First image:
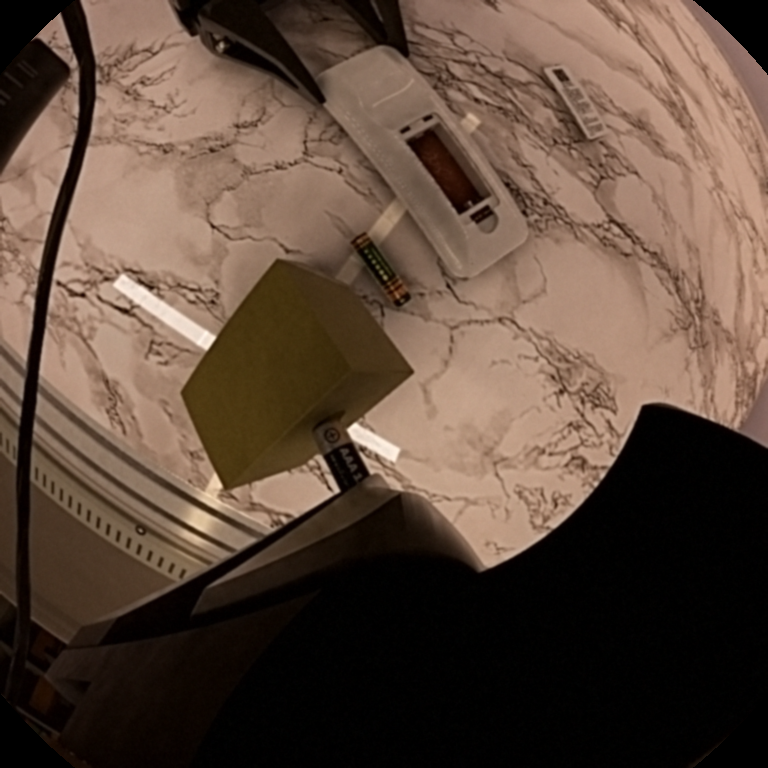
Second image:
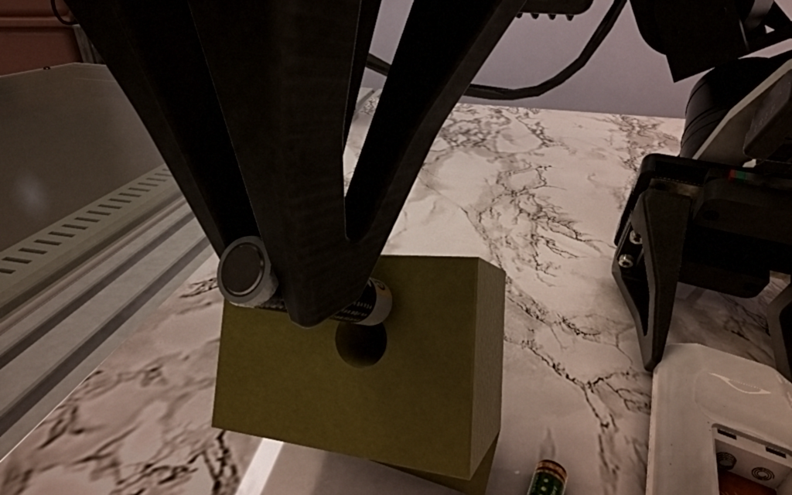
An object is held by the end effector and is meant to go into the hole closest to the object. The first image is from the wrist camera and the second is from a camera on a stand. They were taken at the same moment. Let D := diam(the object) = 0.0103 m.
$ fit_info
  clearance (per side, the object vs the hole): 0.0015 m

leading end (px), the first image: [325, 424]
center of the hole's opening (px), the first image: [328, 421]
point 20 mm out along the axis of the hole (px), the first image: [362, 472]
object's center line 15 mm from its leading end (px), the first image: [347, 468]
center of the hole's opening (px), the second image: [360, 339]
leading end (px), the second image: [373, 302]
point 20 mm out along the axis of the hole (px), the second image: [314, 345]
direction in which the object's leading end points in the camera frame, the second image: [0.40, 0.22, 0.89]
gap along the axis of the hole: 2.4 mm
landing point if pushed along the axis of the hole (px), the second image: [378, 303]
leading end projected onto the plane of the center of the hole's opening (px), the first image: [321, 417]
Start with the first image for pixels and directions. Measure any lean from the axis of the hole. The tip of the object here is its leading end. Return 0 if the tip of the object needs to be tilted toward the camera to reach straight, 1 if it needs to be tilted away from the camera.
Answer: 0
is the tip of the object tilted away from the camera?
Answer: yes
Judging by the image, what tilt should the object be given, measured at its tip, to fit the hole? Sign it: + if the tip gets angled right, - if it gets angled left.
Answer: -6°
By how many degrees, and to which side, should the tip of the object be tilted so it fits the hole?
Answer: 6° to the left
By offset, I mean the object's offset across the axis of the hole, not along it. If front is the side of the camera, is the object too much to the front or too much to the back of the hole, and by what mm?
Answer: Too much to the front, 9.3 mm.
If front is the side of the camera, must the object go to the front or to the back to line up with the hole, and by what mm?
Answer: To the back, 9.3 mm.
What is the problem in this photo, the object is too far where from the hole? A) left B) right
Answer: A
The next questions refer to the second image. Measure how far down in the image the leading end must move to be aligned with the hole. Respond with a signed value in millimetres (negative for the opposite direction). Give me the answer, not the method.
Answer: +7.9
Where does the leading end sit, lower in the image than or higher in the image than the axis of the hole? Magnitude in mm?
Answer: higher, 7.9 mm
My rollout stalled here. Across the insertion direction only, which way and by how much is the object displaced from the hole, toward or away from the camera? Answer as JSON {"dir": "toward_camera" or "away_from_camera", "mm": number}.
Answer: {"dir": "toward_camera", "mm": 5.0}
